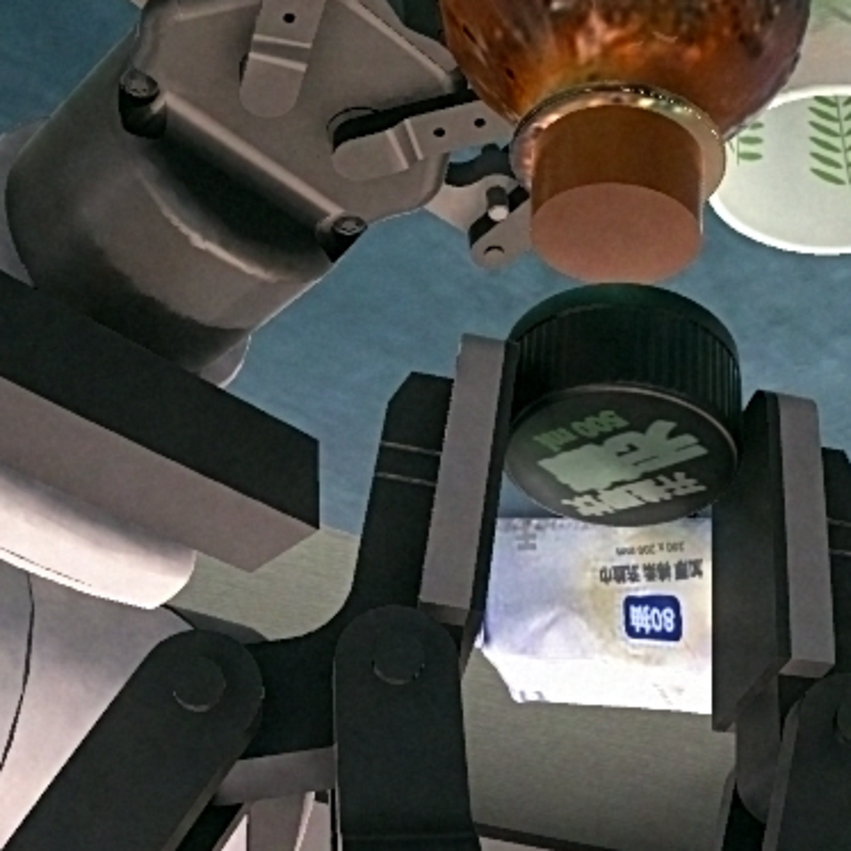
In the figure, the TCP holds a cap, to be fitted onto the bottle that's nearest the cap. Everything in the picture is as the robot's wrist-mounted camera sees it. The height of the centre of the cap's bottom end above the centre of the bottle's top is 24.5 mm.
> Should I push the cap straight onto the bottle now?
Not yet. Tilt the cap's rear end 10° away from the camera, pivoting on its leading end. Move the cap 2.0 mm left and 5.7 mm away from the camera. Then push it straight on.
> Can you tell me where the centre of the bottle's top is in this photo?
(615, 237)
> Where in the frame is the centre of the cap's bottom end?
(621, 363)
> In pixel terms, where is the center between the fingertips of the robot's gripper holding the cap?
(620, 448)
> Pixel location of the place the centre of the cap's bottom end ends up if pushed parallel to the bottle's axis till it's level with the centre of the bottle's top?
(630, 214)
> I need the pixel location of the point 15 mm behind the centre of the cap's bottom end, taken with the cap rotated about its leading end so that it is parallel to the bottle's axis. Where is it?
(615, 467)
